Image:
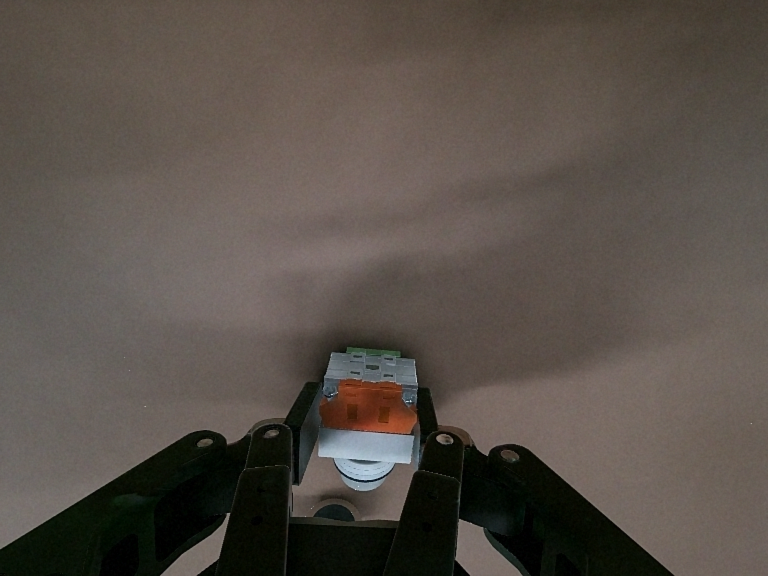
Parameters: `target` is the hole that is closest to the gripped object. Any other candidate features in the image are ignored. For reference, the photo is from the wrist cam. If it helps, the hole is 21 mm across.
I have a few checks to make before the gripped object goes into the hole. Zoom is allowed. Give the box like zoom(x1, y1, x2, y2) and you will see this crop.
zoom(260, 276, 560, 576)
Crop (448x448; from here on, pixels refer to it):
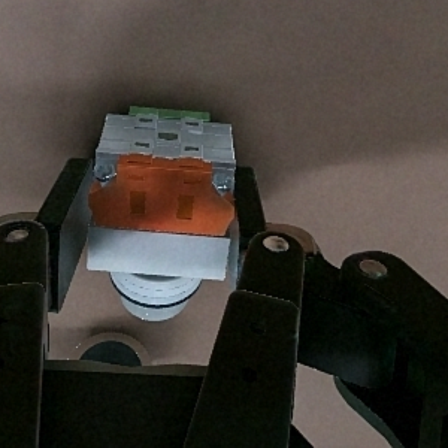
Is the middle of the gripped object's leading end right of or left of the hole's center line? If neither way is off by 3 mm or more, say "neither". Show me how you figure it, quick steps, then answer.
Leading end at [154, 291], hole at [108, 371]
Gap along the axis ≈ 32.4 mm
Pushed straight in, it lands at [149, 365]
Its miss has a component of 40.2 px right
Scale that way ≈ 3.13 px/mm
Offset = 40.2 / 3.13 = 12.8 mm
=> right
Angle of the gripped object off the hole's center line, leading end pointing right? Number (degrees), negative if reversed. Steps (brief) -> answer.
Leading end at [154, 291]
50 mm back along its center line: [166, 151]
If it were straight, that would be at [164, 152]
The difference has a component of 2.1 px right
At about 3.72 px/mm, that's 2.1 / 3.72 = 0.6 mm
Its back end leans asin(0.6 / 50) = 1° that way, so its leading end points left
=> -1
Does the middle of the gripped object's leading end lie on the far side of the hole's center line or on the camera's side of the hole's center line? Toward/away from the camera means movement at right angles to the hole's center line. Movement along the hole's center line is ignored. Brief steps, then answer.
Leading end at [154, 291], hole at [108, 371]
Gap along the axis ≈ 32.4 mm
Pushed straight in, it lands at [149, 365]
Its miss has a component of 6.1 px away from the camera
Scale that way ≈ 3.04 px/mm
Offset = 6.1 / 3.04 = 2.0 mm
=> far side
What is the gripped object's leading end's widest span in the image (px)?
70
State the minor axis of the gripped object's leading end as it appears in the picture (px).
58
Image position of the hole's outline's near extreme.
[105, 406]
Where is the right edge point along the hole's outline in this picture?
[142, 371]
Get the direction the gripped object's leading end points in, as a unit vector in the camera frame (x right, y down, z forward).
[-0.08, 0.93, 0.36]
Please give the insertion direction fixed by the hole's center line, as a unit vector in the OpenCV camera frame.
[-0.07, 0.93, 0.36]
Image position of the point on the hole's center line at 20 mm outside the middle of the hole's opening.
[110, 326]
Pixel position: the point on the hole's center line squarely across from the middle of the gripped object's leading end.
[111, 296]
